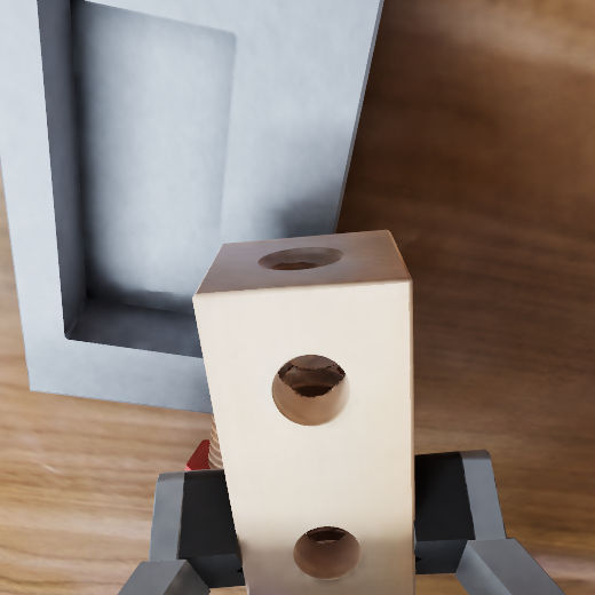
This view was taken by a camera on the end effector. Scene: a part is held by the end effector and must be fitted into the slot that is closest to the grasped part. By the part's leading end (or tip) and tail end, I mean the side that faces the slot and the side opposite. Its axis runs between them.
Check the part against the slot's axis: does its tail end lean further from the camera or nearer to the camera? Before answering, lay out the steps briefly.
Leading end at [319, 394]
30 mm back along its center line: [320, 478]
If it were straight, that would be at [324, 505]
The difference has a component of 23.8 px nearer to the camera
At about 4.61 px/mm, that's 23.8 / 4.61 = 5.2 mm
Its tail end leans asin(5.2 / 30) = 10° that way, so its leading end points further from the camera
Answer: Nearer
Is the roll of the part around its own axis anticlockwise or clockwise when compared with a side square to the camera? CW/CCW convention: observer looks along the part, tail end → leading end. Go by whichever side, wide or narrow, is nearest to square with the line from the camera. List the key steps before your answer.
Across its leading end, its midline runs from [245, 399] to [394, 388]
Square to the camera, that would run from [244, 394] to [394, 393]
So it's rolled about 4° anticlockwise
Answer: Anticlockwise
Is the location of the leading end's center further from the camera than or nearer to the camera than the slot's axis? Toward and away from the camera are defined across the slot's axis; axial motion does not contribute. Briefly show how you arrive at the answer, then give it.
Leading end at [319, 394], slot at [138, 208]
Gap along the axis ≈ 16.5 mm
Pushed straight in, it lands at [317, 348]
Its miss has a component of 101.5 px further from the camera
Scale that way ≈ 4.54 px/mm
Offset = 101.5 / 4.54 = 22.4 mm
Answer: Further
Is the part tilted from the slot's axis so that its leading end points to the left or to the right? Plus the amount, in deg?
4° right
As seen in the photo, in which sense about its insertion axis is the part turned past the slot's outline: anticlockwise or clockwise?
anticlockwise
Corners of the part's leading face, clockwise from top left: [220, 242], [390, 228], [398, 513], [264, 523]
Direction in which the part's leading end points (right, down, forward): [0.00, -0.50, 0.87]
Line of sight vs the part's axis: 26°
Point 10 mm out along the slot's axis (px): [126, 230]
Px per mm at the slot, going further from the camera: 5.3
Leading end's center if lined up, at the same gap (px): [118, 246]
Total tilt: 11°
